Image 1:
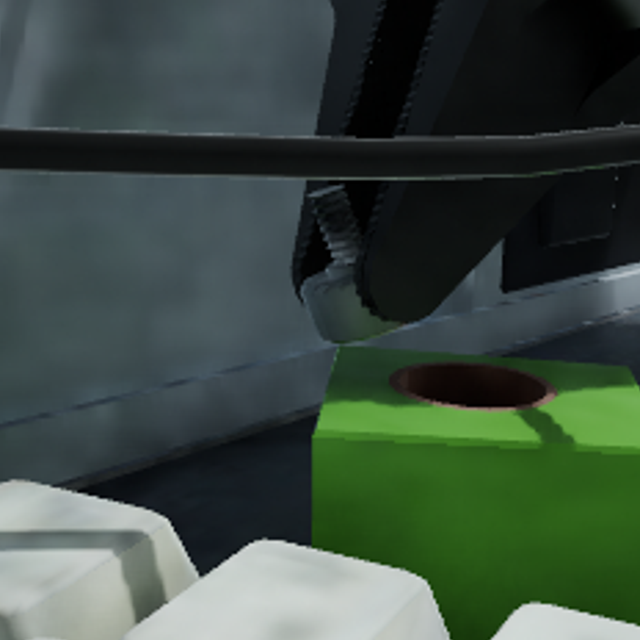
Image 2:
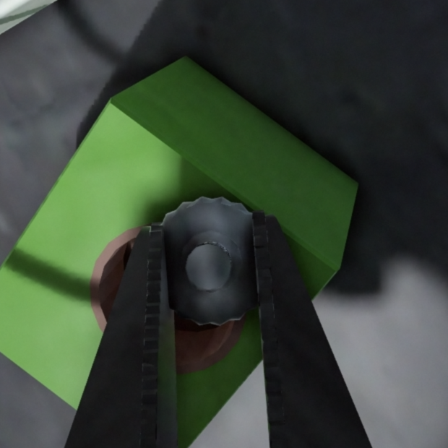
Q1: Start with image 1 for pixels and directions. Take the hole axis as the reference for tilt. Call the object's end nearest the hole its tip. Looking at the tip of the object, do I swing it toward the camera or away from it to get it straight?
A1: Toward
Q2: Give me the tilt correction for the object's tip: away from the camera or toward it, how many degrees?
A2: Toward the camera, 1.9°
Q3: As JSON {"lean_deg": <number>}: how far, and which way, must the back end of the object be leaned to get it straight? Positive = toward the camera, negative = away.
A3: {"lean_deg": -1.9}
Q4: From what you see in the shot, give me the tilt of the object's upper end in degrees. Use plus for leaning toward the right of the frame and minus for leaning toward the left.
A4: -21.8°
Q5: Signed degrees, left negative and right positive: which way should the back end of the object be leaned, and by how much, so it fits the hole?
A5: +21.8°
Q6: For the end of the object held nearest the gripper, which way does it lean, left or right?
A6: left
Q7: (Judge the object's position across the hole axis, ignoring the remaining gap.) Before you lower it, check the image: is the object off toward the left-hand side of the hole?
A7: Yes
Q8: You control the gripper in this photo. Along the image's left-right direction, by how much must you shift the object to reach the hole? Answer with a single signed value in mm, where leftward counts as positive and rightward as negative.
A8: -9.4 mm
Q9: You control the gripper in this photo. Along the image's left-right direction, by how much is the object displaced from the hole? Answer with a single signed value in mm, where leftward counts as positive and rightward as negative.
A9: +9.4 mm
